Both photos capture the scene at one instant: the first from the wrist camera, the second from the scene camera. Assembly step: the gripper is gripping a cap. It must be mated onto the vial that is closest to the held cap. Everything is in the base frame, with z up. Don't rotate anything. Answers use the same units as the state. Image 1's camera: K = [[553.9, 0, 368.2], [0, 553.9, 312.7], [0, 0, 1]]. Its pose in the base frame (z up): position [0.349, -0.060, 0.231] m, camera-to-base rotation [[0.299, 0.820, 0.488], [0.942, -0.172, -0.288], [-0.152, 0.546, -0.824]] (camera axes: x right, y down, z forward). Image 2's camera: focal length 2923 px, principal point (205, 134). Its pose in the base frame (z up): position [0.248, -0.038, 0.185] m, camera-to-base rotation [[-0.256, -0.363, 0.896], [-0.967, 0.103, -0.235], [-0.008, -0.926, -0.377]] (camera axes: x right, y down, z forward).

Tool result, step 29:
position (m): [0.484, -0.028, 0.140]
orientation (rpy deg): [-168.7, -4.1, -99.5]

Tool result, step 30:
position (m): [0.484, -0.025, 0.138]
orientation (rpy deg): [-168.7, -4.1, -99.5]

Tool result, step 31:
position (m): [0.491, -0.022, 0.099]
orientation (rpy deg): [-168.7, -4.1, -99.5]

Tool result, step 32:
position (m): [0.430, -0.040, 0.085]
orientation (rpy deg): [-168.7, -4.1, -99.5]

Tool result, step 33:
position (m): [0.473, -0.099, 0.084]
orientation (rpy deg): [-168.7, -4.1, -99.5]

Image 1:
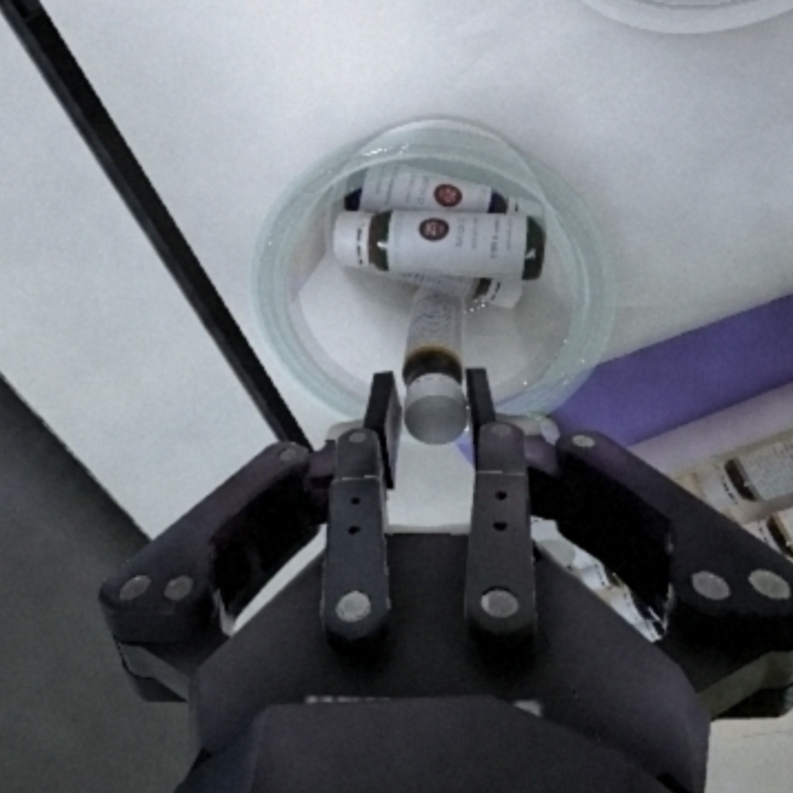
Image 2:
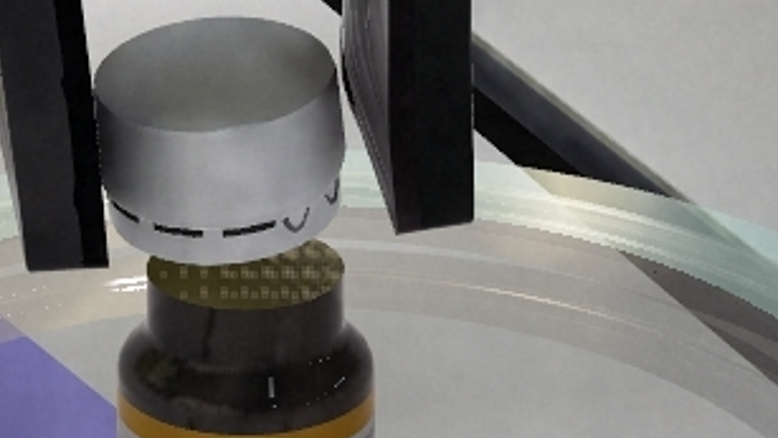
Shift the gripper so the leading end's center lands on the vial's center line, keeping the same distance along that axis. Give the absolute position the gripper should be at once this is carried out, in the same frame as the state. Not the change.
[0.478, -0.102, 0.084]

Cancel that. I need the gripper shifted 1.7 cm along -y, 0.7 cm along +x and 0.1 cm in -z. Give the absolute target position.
[0.480, -0.116, 0.083]

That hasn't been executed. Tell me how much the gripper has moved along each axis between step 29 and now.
[-0.011, -0.071, -0.056]
